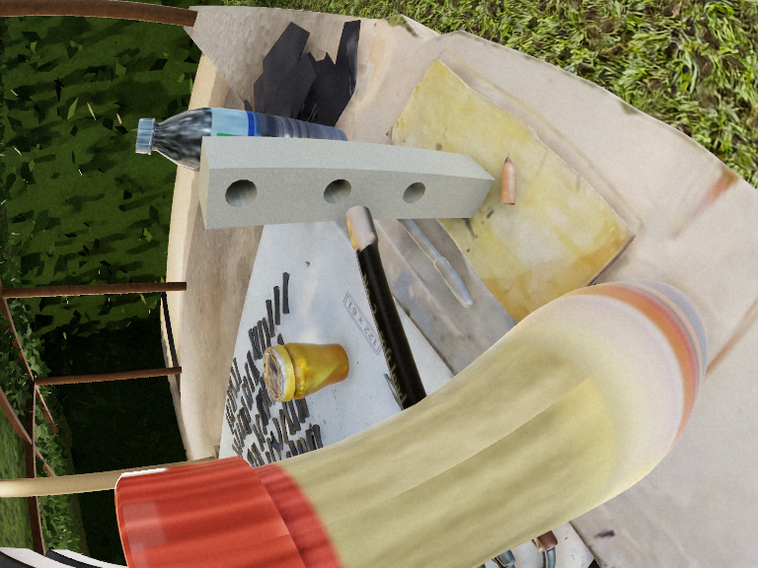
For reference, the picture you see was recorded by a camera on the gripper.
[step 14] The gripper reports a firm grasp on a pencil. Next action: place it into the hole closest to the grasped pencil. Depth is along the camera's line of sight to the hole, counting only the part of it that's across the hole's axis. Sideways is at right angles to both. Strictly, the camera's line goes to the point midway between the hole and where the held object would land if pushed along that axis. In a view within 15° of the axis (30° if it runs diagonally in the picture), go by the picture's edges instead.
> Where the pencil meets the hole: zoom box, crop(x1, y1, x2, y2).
crop(300, 140, 450, 290)
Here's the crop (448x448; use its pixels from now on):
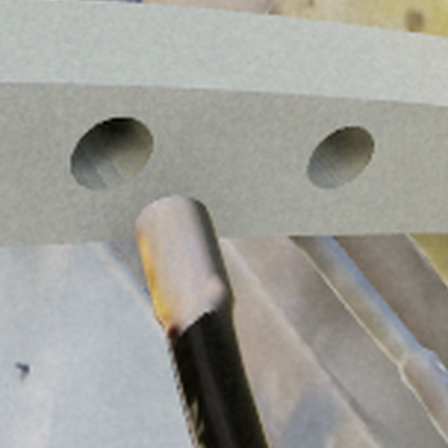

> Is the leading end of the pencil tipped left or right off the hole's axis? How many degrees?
Right, 12°

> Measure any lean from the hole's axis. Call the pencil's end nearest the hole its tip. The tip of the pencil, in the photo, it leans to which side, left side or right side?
right

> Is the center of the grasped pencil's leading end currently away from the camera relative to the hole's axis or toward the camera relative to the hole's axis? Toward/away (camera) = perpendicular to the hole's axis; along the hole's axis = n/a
Away

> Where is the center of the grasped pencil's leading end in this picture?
[171, 220]

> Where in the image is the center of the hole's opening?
[112, 154]

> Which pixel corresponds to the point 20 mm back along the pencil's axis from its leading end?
[201, 315]

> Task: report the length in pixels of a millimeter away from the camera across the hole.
4.7

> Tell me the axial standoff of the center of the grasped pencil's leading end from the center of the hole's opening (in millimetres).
13 mm

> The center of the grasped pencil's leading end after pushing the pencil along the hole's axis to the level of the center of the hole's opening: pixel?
[138, 174]

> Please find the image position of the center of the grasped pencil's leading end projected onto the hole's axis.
[143, 201]

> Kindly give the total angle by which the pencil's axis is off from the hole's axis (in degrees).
12°
